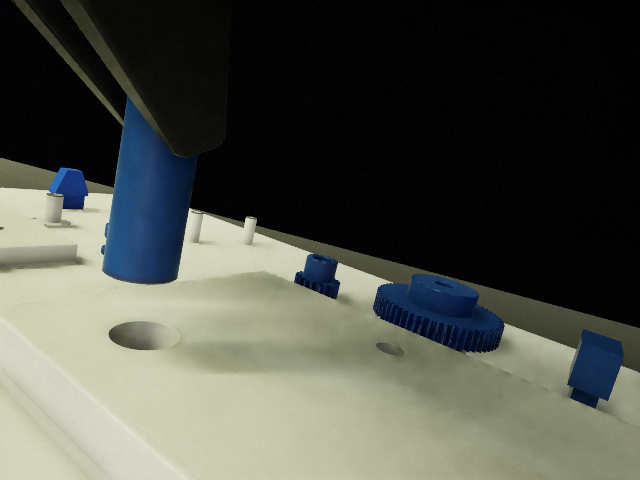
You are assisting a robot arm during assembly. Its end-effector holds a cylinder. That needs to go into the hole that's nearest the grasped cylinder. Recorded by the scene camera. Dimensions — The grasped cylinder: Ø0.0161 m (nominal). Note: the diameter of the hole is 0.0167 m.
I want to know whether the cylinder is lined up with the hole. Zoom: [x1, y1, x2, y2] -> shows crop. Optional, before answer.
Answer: [0, 90, 360, 450]
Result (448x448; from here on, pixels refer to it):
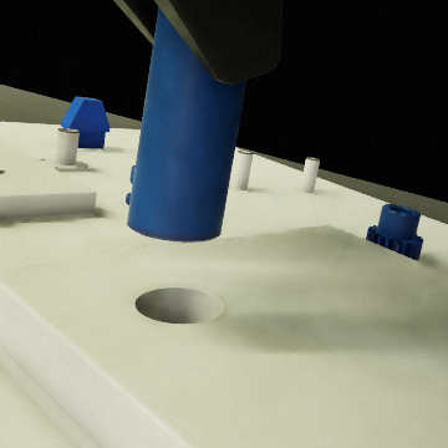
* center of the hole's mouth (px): (180, 304)
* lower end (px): (174, 230)
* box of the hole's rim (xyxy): [135, 287, 222, 323]
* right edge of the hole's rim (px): (223, 306)
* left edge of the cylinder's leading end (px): (126, 224)
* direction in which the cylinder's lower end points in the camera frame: [-0.20, 0.97, 0.12]
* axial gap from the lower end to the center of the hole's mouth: 18.7 mm
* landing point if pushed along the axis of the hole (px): (161, 323)
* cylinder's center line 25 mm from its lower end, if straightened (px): (194, 95)

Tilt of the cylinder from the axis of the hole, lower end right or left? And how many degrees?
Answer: left, 0.5 deg

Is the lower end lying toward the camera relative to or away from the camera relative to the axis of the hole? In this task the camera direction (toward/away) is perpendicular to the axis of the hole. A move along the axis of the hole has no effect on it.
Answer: toward

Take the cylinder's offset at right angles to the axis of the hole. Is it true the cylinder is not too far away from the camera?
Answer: Yes

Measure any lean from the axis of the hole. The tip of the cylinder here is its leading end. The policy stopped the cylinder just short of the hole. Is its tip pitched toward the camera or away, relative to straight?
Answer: Its tip is pitched toward the camera.

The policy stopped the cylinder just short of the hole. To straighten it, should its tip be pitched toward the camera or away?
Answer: Its tip should be pitched away from the camera.
